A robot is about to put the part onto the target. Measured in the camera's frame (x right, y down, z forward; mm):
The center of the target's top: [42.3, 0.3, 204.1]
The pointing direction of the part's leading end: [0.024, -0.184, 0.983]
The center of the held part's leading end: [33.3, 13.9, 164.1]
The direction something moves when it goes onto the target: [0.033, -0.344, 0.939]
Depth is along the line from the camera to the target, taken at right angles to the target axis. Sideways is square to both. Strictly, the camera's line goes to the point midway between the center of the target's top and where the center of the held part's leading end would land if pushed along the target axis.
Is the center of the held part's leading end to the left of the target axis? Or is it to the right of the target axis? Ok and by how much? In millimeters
Left, 6 mm

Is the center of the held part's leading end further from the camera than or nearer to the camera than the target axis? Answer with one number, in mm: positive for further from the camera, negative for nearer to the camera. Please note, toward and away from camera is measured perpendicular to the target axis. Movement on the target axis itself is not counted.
-4

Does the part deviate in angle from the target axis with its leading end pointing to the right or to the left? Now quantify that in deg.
Left, 4 degrees

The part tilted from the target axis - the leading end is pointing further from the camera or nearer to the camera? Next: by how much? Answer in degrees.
Further, 8 degrees
